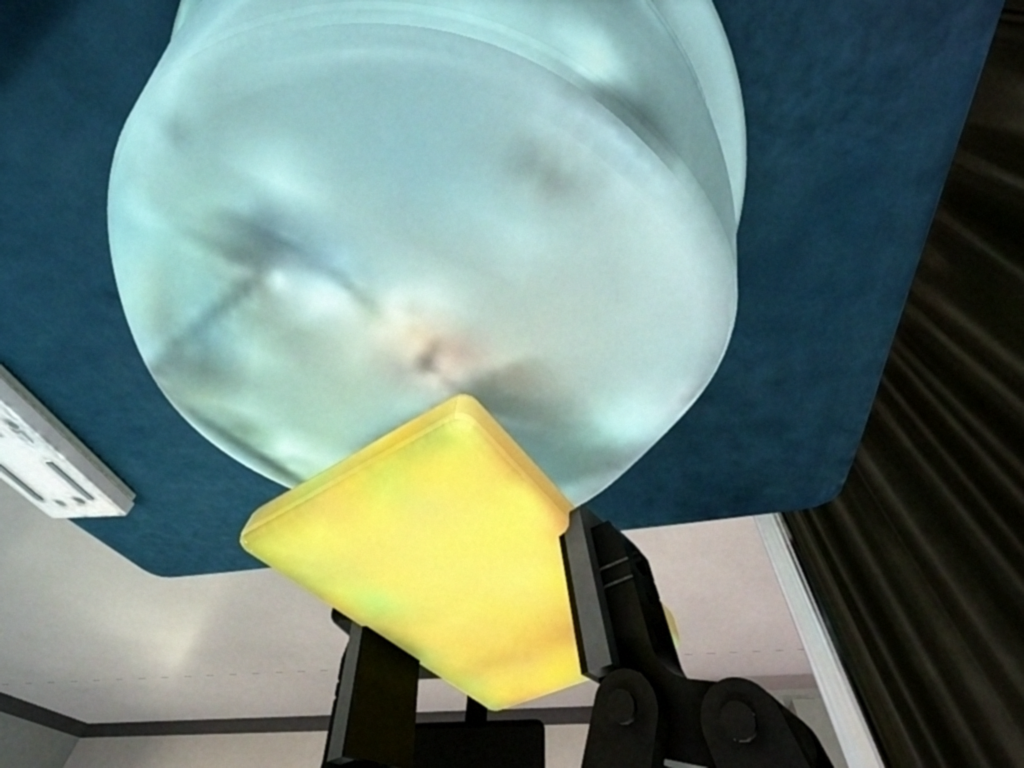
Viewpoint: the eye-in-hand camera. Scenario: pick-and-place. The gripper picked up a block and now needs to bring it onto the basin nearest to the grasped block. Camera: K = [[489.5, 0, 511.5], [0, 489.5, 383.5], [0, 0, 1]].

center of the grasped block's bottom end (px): [481, 564]
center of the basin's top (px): [424, 381]
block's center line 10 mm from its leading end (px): [478, 595]
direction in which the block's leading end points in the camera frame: [0.02, -0.54, 0.84]
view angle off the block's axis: 53.1°
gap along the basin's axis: 43.8 mm
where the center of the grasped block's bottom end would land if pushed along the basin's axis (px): [491, 447]
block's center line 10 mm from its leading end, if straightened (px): [477, 598]

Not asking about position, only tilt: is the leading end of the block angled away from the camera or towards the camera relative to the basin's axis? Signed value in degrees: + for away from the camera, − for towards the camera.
9.0

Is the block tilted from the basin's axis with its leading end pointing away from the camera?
yes

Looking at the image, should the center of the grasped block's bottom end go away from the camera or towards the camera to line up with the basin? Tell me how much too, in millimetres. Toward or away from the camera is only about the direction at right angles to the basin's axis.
towards, 26.5 mm

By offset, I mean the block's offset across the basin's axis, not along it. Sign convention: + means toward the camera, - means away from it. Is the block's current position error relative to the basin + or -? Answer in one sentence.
The error is -.

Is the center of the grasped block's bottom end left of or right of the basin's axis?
right

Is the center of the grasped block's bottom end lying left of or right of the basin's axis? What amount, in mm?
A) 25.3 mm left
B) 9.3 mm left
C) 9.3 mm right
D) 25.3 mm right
D
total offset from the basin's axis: 36.7 mm
